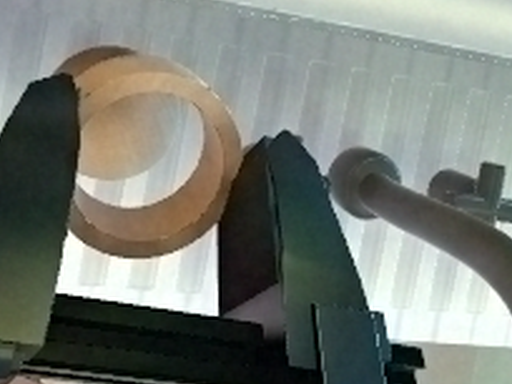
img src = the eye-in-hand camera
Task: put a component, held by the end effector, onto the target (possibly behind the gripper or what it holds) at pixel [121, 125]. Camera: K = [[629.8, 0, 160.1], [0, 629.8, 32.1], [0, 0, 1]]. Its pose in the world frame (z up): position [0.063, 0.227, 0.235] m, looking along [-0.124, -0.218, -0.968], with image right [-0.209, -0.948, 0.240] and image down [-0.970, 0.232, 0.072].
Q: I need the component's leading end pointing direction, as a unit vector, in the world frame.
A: [0.11, -0.06, -0.99]
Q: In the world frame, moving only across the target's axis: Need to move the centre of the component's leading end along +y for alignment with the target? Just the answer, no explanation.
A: no
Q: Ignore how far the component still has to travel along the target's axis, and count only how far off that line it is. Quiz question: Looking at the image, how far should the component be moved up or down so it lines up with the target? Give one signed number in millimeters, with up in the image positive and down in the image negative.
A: -2.4 mm
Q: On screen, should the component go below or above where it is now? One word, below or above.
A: below
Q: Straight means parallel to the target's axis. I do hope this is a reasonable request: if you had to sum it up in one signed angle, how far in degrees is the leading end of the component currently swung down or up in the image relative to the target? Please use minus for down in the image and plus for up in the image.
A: +7°
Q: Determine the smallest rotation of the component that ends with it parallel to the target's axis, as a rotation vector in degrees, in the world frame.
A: [3, 6, 0]
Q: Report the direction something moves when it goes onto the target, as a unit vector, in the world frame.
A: [0.00, 0.00, -1.00]
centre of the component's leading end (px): (135, 141)
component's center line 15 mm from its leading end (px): (147, 167)
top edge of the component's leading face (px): (137, 53)
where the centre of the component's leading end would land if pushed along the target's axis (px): (114, 116)
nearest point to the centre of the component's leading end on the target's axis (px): (143, 151)
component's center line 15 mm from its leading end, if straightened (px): (150, 158)
